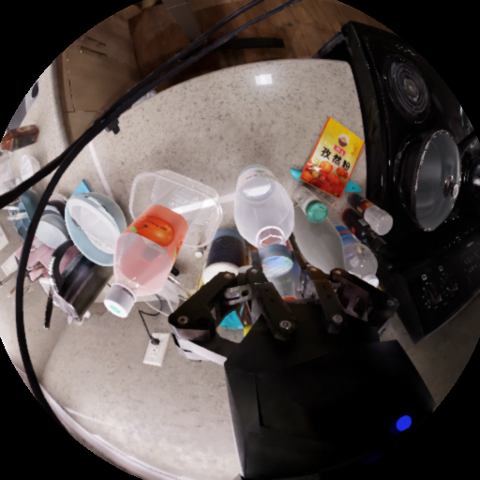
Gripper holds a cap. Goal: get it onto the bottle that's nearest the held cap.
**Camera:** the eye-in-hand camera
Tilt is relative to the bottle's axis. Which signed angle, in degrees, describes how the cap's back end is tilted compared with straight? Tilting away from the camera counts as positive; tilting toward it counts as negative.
+11.9°
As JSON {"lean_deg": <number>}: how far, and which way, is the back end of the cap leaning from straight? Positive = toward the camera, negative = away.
{"lean_deg": -11.9}
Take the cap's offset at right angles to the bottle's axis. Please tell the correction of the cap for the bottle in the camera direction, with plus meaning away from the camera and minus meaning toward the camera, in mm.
-5.8 mm
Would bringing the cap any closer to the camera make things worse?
No
